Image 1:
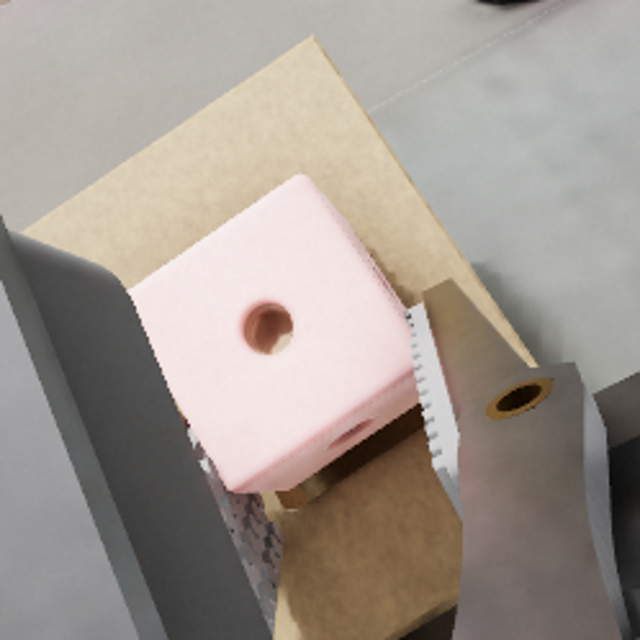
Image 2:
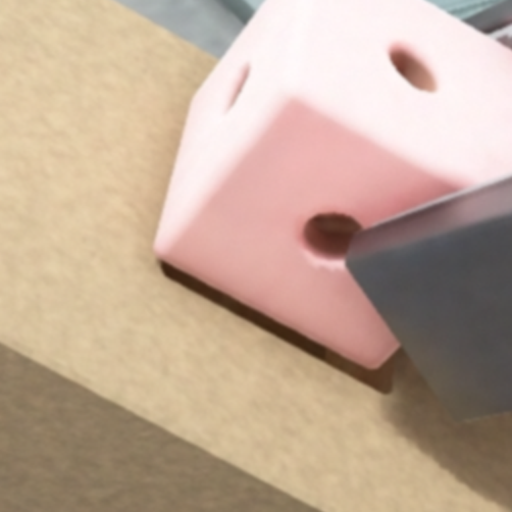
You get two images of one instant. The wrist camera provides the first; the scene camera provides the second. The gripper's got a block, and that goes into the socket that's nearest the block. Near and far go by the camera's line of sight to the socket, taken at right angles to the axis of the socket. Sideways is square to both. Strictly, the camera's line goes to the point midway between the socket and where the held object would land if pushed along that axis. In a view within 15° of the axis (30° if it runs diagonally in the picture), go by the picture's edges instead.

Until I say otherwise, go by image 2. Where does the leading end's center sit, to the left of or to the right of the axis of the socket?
Left

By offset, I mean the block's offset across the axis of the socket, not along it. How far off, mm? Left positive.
2.6 mm

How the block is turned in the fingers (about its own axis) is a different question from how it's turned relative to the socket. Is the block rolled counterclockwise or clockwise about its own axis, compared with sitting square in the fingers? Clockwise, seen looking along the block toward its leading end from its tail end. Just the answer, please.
Counterclockwise

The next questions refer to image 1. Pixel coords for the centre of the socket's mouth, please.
[321, 368]

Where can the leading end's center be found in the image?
[315, 351]

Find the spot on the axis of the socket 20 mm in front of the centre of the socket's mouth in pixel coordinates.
[289, 355]

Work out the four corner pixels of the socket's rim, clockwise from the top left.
[186, 338], [352, 227], [464, 400], [287, 515]

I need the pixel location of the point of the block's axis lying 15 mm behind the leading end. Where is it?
[292, 340]

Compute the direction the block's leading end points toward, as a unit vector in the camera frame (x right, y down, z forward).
[0.21, 0.24, 0.95]

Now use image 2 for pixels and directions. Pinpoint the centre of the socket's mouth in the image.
[292, 245]

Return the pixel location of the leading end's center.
[276, 230]

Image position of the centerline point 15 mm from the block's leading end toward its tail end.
[344, 151]

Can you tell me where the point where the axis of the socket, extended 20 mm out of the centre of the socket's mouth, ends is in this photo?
[385, 139]

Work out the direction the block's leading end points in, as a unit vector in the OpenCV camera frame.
[-0.46, 0.67, 0.58]

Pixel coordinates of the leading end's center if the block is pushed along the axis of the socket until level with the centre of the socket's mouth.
[275, 231]

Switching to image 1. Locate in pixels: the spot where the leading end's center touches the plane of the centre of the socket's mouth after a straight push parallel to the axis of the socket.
[315, 351]

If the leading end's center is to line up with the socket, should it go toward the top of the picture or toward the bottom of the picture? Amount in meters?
0.0025 m down
